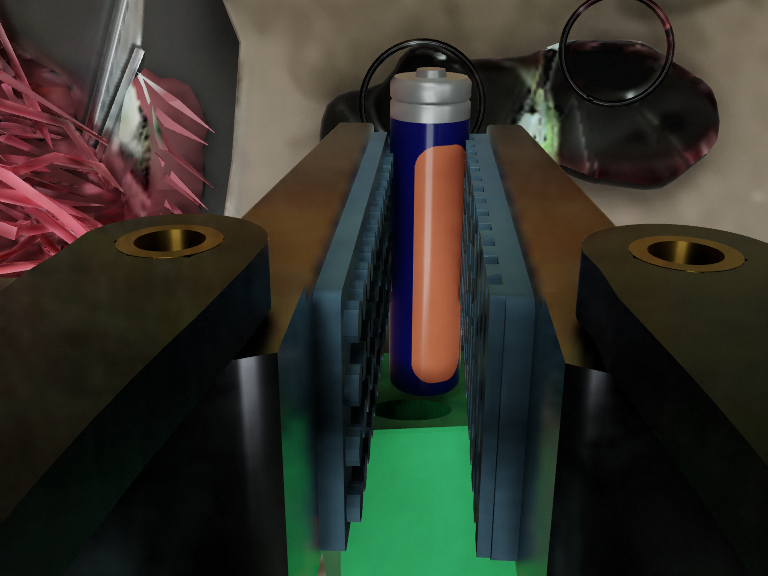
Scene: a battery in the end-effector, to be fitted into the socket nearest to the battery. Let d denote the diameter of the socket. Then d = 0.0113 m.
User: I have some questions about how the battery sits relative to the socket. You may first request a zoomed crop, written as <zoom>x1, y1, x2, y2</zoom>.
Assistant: <zoom>300, 120, 620, 440</zoom>
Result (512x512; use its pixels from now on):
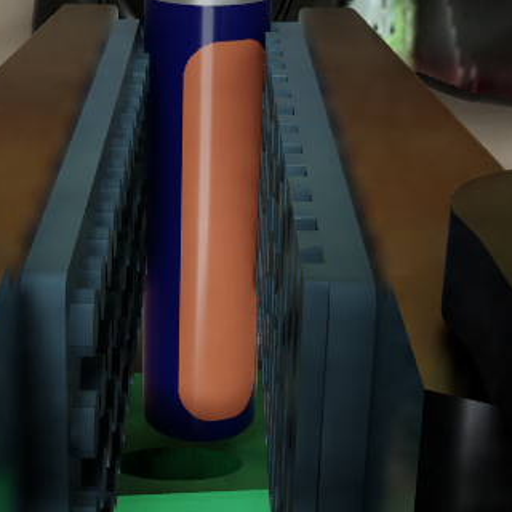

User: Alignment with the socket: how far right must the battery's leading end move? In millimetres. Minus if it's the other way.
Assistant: -2

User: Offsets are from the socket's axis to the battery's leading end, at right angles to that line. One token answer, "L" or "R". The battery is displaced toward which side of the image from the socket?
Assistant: R

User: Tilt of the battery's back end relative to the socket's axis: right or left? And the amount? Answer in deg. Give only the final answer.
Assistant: Right, 1°

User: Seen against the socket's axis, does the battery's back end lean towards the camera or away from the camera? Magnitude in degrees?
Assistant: Towards, 15°

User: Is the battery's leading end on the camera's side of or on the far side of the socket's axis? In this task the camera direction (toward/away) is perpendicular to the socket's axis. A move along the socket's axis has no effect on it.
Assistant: Far side

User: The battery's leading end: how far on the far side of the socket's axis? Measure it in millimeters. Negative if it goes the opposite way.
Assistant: 7
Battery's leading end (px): (198,417)
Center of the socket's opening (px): (176,463)
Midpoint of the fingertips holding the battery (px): (204,152)
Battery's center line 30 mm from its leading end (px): (205,96)
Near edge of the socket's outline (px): (176,480)
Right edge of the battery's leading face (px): (255,419)
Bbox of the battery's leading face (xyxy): [142, 392, 255, 445]
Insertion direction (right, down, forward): [0.00, 0.99, 0.11]
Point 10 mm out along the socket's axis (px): (177,349)
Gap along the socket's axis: 3 mm
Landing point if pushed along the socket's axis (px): (198,444)
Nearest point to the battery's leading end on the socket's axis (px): (177,434)
